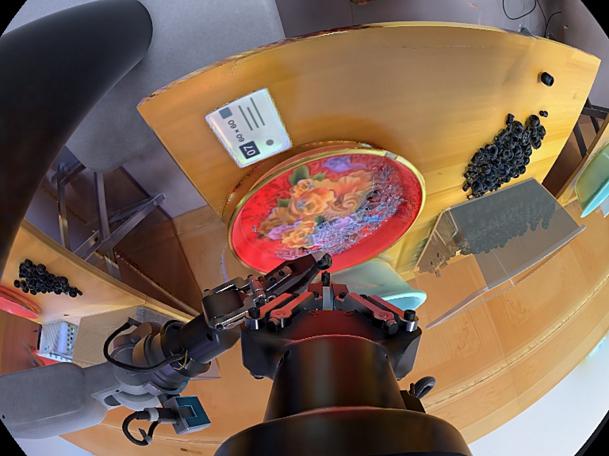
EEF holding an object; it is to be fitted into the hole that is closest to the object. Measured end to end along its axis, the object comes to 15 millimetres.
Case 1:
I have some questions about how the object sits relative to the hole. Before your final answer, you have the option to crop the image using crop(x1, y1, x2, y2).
crop(280, 220, 380, 320)
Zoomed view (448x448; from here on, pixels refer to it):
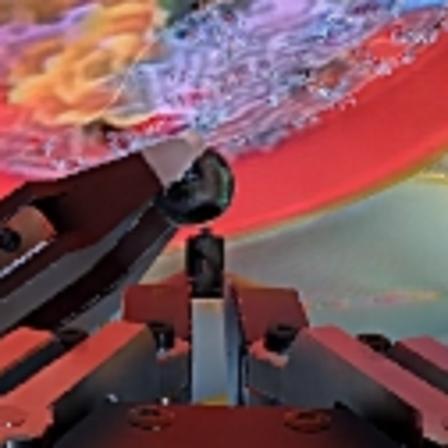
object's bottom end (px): (206, 227)
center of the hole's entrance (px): (201, 214)
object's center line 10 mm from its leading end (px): (204, 275)
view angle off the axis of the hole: 66 degrees
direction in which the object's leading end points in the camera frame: [0.04, -0.95, 0.31]
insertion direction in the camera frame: [-0.21, -0.81, 0.55]
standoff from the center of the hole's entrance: 4 mm
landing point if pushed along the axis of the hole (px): (200, 209)
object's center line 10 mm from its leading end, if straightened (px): (218, 270)
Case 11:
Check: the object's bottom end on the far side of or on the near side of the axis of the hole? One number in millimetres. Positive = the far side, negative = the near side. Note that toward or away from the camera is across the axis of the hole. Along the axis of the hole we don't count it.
-2
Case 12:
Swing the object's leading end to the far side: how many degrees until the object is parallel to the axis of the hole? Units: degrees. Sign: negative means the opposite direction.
14
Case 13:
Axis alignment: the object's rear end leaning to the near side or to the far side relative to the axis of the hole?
far side
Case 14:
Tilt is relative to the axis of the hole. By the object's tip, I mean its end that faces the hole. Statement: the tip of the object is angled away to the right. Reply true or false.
true
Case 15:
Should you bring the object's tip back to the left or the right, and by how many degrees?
The left, 17°
